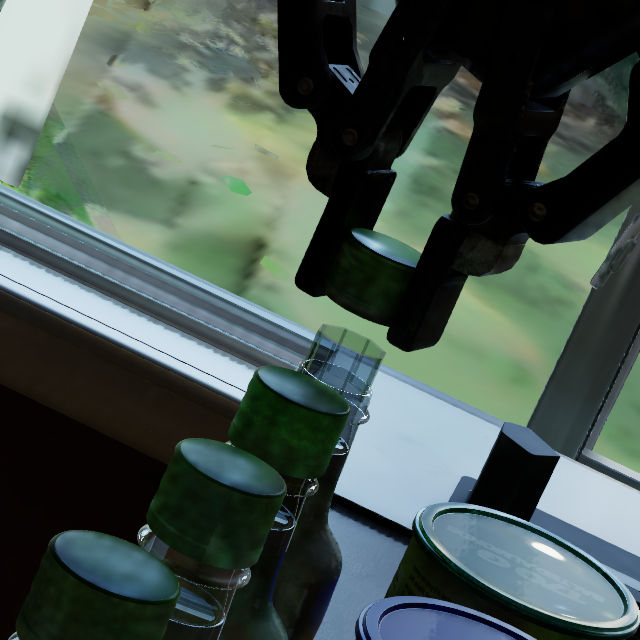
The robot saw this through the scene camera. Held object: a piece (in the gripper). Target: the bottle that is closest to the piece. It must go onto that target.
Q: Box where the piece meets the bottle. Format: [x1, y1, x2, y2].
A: [240, 210, 440, 410]
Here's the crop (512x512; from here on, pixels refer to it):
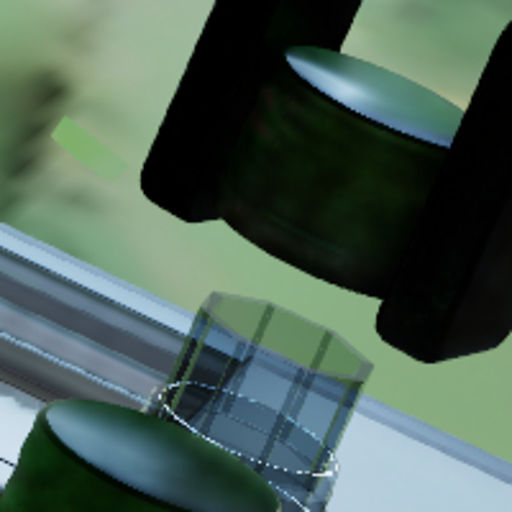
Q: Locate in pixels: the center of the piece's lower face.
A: (321, 246)
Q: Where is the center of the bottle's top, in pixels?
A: (287, 335)
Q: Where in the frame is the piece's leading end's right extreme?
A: (432, 296)
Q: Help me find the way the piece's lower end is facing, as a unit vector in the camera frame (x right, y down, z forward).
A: [-0.39, 0.88, 0.27]
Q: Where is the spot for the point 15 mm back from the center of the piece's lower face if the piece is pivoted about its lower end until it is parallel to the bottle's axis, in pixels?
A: (377, 120)
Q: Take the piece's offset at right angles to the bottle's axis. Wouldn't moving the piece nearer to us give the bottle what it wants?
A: No
